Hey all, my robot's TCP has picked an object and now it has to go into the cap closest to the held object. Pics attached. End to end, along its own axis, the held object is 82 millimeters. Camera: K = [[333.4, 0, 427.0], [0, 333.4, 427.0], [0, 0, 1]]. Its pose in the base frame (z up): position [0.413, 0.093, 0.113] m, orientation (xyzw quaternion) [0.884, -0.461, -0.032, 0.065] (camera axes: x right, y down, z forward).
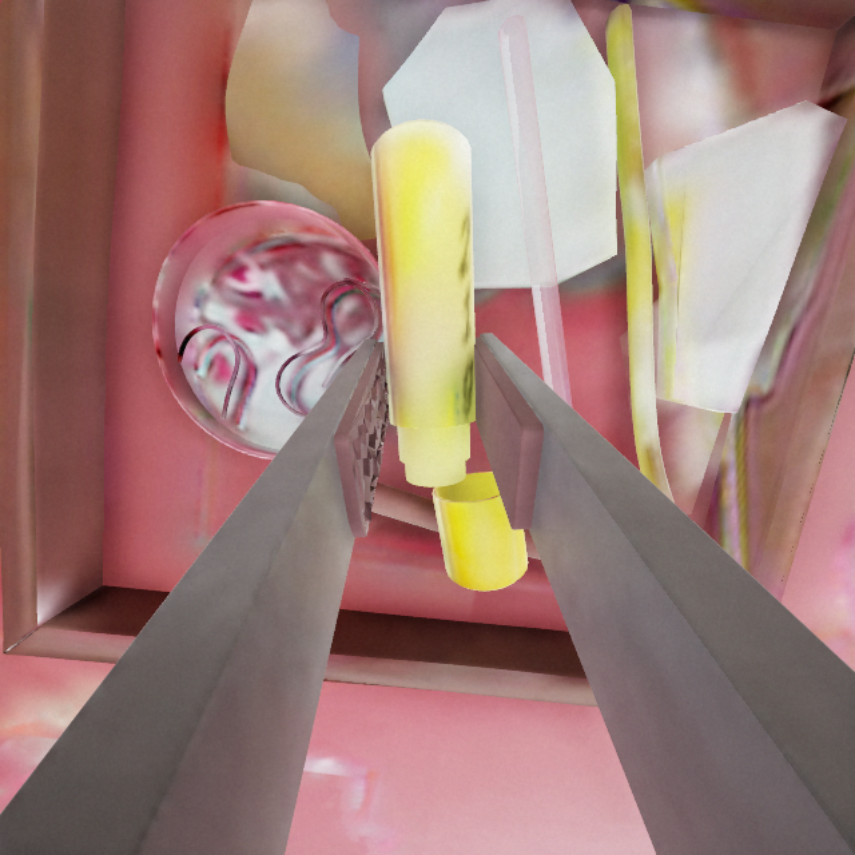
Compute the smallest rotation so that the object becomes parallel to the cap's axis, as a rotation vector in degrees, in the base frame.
[-1, 1, 7]
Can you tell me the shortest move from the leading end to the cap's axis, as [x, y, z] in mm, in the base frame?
[7.2, -7.3, 1.1]
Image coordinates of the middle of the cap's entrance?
[474, 486]
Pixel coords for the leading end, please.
[435, 476]
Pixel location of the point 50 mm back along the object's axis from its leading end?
[427, 292]
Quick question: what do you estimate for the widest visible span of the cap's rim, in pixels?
74 px
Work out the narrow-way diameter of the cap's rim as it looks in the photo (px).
27 px
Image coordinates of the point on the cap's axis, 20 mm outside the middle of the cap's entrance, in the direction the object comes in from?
[463, 418]
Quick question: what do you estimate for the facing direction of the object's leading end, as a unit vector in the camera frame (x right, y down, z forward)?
[0.05, 0.98, 0.19]
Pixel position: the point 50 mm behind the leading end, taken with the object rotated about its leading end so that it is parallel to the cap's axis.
[403, 296]
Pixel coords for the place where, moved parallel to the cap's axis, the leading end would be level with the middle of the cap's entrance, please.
[438, 490]
